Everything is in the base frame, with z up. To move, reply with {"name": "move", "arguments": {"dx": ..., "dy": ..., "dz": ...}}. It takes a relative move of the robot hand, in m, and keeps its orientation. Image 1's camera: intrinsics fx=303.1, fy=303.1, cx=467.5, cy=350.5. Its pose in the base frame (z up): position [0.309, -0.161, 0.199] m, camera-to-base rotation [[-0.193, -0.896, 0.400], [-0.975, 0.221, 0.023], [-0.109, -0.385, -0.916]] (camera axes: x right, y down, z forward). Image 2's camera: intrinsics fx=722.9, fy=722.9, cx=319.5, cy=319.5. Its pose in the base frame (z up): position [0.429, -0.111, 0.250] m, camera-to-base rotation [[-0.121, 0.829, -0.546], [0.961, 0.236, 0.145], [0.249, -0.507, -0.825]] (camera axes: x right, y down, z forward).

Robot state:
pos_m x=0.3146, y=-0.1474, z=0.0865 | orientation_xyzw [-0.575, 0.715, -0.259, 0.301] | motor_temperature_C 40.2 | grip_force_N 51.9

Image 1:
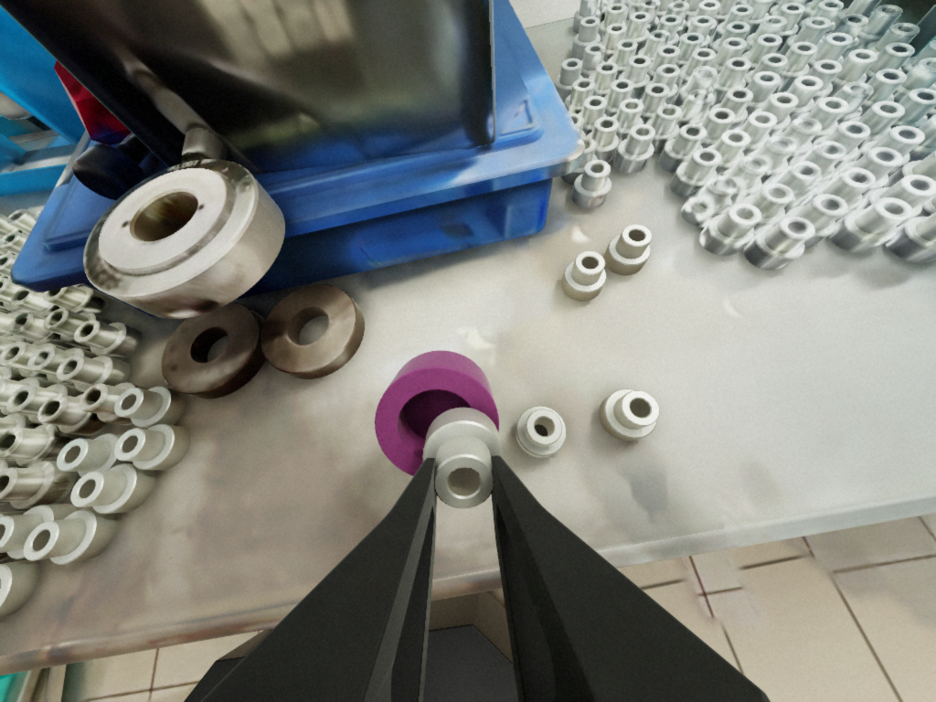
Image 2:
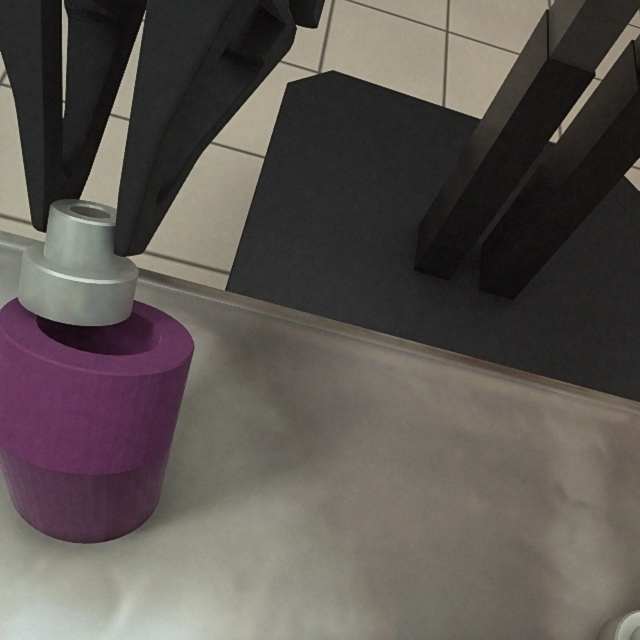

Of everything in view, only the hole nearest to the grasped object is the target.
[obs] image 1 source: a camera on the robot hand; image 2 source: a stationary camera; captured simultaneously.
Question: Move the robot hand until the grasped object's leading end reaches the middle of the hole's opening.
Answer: {"name": "move", "arguments": {"dx": 0.0073, "dy": 0.0087, "dz": 0.0029}}
